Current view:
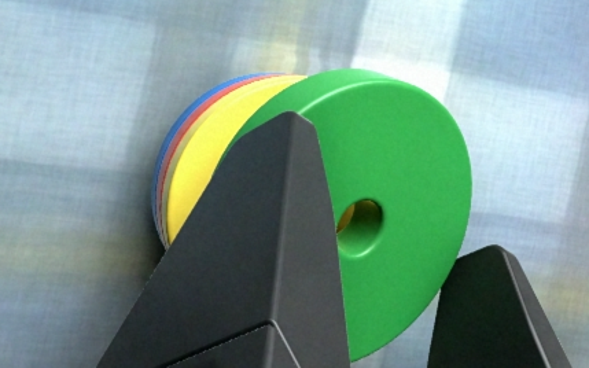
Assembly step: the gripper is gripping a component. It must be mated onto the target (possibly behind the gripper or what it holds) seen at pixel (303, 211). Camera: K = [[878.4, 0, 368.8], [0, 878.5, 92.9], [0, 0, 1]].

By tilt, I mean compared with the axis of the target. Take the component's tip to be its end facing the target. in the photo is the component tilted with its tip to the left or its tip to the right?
left
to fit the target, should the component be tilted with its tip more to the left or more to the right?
right
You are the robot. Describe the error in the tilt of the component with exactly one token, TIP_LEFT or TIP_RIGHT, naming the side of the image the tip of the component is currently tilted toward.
TIP_LEFT
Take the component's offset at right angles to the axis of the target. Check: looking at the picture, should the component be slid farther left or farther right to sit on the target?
Farther left
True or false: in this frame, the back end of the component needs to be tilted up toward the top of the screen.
True
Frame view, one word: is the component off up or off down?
up
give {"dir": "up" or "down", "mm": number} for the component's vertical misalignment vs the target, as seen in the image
{"dir": "up", "mm": 2.5}
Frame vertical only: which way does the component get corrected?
Toward the bottom
